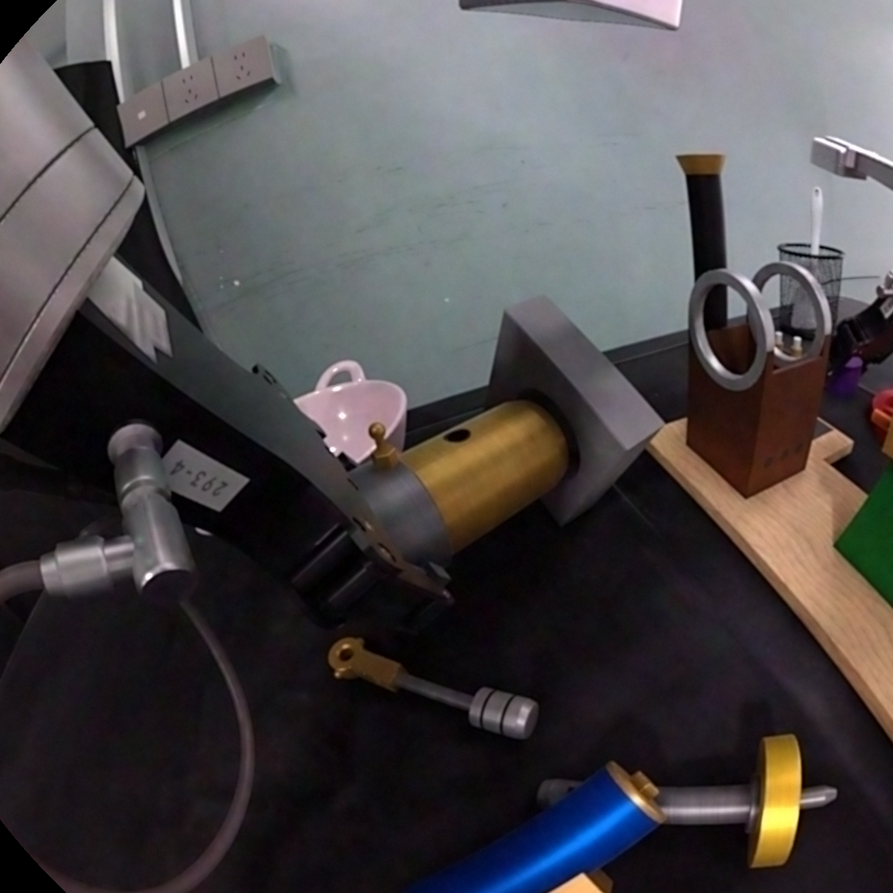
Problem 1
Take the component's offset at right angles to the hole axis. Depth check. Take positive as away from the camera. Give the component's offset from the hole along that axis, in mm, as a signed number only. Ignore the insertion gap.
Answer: +4
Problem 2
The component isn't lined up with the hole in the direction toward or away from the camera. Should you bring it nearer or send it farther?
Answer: Nearer
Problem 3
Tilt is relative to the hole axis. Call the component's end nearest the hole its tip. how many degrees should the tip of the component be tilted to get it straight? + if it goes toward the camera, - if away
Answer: +10.0°
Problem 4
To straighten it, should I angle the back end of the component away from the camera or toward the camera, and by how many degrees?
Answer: Away from the camera, 10.0 degrees
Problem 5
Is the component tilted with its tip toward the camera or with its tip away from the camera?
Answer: It's tilted 10.0° with its tip away from the camera.
